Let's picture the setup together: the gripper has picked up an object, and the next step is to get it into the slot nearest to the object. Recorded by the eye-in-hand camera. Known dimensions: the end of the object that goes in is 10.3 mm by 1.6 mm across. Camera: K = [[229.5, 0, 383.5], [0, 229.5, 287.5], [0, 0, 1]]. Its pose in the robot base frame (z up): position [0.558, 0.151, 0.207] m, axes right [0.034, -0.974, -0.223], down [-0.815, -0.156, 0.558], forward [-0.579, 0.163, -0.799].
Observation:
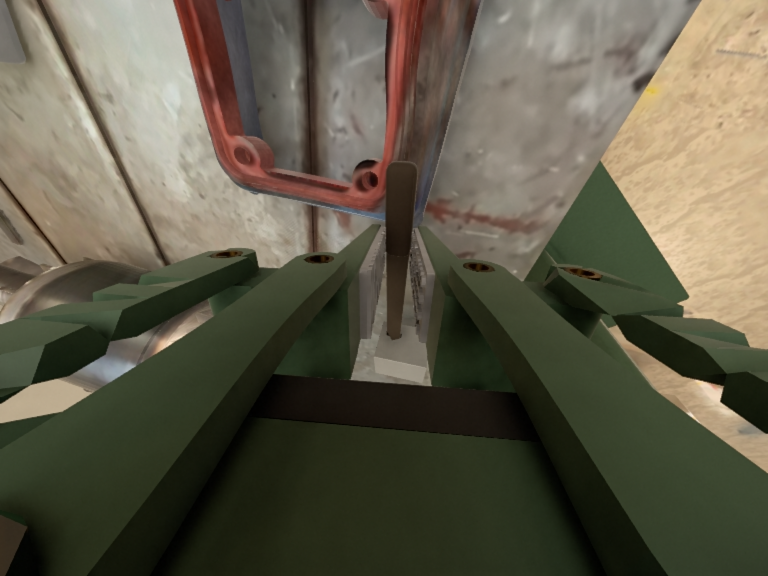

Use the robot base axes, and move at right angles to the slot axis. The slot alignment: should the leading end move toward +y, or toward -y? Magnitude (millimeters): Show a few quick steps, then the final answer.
Move to the right ≈ 0.5 mm, along [0.04, -0.98, -0.17]
Move further from the camera ≈ 7.2 mm, along [0.23, 0.18, -0.96]
y: 0.5 × -0.98 + 7.2 × 0.18 = 0.8 mm
Answer: +y, 0.8 mm

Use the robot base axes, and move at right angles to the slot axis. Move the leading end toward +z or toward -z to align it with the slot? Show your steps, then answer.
Move to the right ≈ 0.5 mm, along [0.04, -0.98, -0.17]
Move further from the camera ≈ 7.2 mm, along [0.23, 0.18, -0.96]
z: 0.5 × -0.17 + 7.2 × -0.96 = -7.0 mm
Answer: -z

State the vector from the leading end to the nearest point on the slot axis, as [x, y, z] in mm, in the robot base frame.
[1.7, 0.8, -7.0]

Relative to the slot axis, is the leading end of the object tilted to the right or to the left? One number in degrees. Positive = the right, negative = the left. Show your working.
Leading end at (393, 339)
50 mm back along its center line: (395, 289)
If it were straight, that would be at (393, 299)
The difference has a component of 1.5 px to the right
At about 1.62 px/mm, that's 1.5 / 1.62 = 0.9 mm
Its back end leans asin(0.9 / 50) = 1° that way, so its leading end points to the left
Answer: -1

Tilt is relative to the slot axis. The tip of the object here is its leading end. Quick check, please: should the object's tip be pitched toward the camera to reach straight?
No

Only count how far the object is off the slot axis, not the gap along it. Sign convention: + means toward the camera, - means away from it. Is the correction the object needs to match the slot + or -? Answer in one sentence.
The correction is -.

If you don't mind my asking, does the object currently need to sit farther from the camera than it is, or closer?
farther

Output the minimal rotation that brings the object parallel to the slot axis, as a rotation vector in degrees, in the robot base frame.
[0, -9, -1]

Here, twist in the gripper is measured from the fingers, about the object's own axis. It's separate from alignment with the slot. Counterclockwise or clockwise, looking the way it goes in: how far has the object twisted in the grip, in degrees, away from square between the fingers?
clockwise, 9 degrees

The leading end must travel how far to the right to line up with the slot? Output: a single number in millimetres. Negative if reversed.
0.5
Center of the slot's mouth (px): (393, 334)
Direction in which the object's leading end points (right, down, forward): [-0.01, 0.78, 0.63]
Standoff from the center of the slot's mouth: 4.2 mm
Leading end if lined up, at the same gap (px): (393, 331)
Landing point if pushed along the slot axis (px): (392, 342)
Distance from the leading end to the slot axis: 7.2 mm
